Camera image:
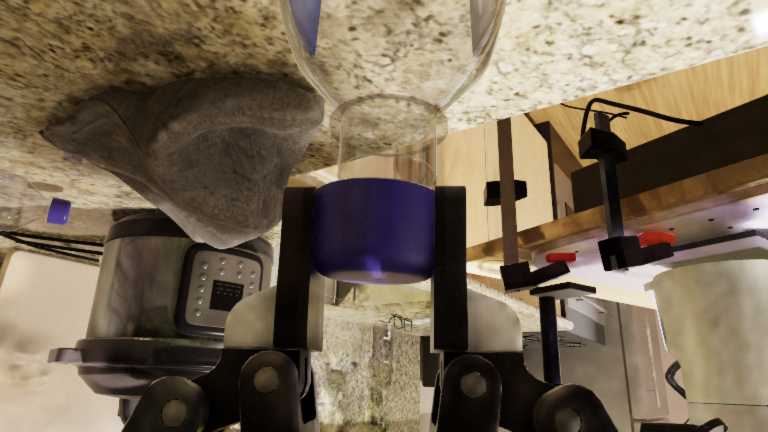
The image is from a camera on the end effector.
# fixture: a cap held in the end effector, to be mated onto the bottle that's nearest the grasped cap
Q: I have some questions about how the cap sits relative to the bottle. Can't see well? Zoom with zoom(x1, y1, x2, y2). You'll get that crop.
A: zoom(280, 100, 470, 290)
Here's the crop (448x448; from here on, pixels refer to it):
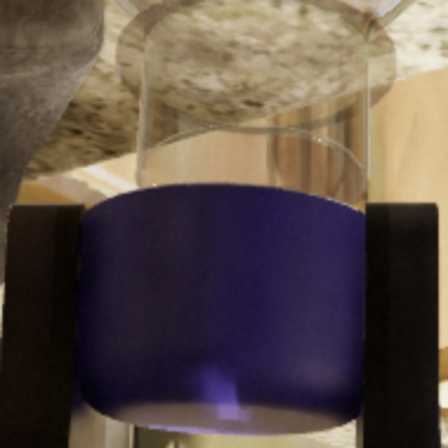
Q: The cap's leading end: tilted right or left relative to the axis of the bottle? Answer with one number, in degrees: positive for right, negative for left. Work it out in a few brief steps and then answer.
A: Leading end at (231, 230)
20 mm back along its center line: (223, 419)
If it were straight, that would be at (225, 417)
The difference has a component of 1.9 px left
At about 9.98 px/mm, that's 1.9 / 9.98 = 0.2 mm
Its tail end leans asin(0.2 / 20) = 1° that way, so its leading end points right
Answer: 1
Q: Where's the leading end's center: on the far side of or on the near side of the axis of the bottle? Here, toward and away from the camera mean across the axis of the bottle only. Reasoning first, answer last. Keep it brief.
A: Leading end at (231, 230), bottle at (251, 184)
Gap along the axis ≈ 6.3 mm
Pushed straight on, it lands at (233, 174)
Its miss has a component of 9.3 px to the near side
Scale that way ≈ 3.71 px/mm
Offset = 9.3 / 3.71 = 2.5 mm
Answer: near side
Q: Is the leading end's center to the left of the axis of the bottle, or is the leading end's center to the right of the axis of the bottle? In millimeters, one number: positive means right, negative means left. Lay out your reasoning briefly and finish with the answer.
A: Leading end at (231, 230), bottle at (251, 184)
Gap along the axis ≈ 6.3 mm
Pushed straight on, it lands at (233, 174)
Its miss has a component of 18.0 px left
Scale that way ≈ 9.28 px/mm
Offset = 18.0 / 9.28 = 1.9 mm
Answer: -1.9
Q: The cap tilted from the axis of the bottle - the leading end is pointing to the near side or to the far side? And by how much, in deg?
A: 4° to the near side
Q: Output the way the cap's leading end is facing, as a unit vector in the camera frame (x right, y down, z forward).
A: [0.04, -0.97, 0.26]
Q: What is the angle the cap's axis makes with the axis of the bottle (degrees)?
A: 4
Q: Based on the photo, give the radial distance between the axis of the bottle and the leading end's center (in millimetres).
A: 3.2
